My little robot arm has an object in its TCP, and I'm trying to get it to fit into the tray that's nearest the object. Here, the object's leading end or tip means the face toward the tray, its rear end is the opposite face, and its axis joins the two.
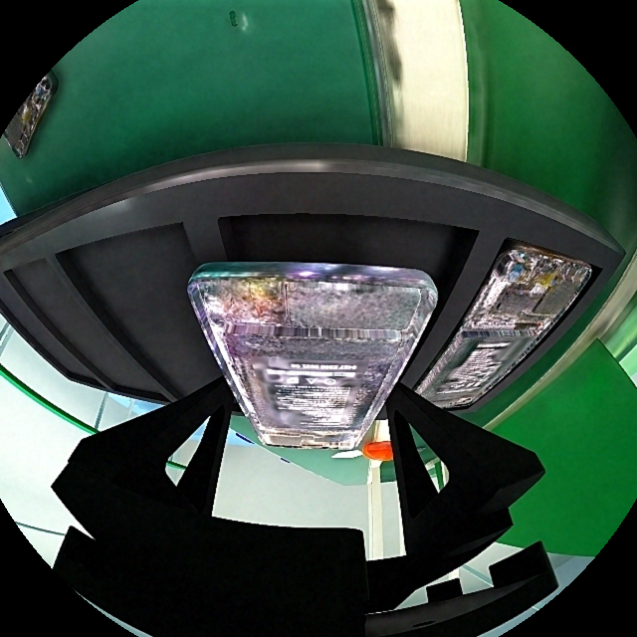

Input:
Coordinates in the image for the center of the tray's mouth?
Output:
[336, 366]
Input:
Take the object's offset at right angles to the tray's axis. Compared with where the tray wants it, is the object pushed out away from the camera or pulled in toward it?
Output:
Pushed out
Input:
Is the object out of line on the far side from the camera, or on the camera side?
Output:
On the far side from the camera, 2 mm.
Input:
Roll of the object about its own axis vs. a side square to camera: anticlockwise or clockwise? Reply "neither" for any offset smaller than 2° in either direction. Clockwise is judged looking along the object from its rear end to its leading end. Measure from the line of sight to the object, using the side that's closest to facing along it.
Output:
neither
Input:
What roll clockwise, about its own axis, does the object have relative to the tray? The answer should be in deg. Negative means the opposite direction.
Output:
1
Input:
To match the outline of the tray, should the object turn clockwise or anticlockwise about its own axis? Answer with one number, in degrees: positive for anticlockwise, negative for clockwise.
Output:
1
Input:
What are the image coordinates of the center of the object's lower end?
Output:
[310, 397]
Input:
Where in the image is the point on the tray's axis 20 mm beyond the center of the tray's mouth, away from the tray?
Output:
[337, 400]
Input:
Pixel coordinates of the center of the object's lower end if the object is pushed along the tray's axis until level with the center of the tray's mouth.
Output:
[311, 368]
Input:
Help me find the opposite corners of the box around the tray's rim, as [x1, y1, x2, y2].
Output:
[217, 216, 477, 415]
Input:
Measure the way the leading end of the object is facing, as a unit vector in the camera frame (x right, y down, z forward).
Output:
[0.01, -0.72, 0.69]
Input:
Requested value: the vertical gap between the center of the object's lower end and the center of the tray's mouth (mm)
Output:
17 mm
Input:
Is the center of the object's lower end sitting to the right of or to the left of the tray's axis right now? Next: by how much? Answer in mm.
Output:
left, 14 mm
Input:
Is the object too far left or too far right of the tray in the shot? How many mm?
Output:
Left, 14 mm
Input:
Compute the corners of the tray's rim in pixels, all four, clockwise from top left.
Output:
[217, 216], [477, 228], [377, 415], [280, 415]
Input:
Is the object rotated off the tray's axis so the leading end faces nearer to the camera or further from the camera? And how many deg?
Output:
further, 4°
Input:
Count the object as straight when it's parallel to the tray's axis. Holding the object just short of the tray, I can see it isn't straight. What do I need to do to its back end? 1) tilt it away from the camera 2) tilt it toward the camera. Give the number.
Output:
1
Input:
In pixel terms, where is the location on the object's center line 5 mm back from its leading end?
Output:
[309, 405]
